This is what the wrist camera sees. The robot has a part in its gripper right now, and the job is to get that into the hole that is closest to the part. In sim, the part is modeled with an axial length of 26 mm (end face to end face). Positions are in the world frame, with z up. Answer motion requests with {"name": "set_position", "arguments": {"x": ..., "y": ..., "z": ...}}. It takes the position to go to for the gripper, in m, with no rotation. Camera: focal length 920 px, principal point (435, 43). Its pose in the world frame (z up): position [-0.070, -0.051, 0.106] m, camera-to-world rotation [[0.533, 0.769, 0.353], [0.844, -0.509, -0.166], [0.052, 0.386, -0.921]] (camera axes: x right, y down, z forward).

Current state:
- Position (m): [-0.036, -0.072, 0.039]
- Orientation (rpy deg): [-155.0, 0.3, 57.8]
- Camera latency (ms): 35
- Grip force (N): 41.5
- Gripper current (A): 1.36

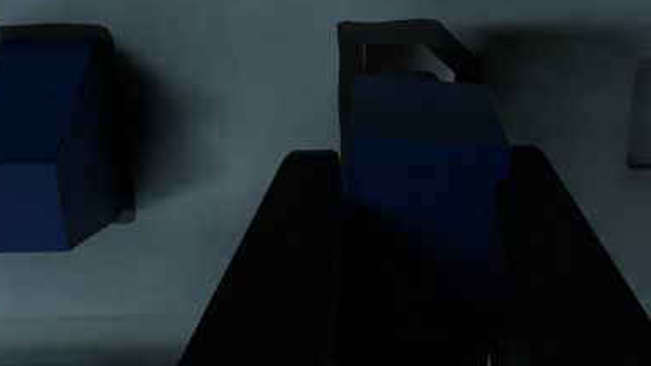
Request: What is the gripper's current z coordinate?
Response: 0.039
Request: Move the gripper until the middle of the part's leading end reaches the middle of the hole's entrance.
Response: {"name": "set_position", "arguments": {"x": -0.036, "y": -0.072, "z": 0.033}}
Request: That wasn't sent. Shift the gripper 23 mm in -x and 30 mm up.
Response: {"name": "set_position", "arguments": {"x": -0.059, "y": -0.072, "z": 0.069}}
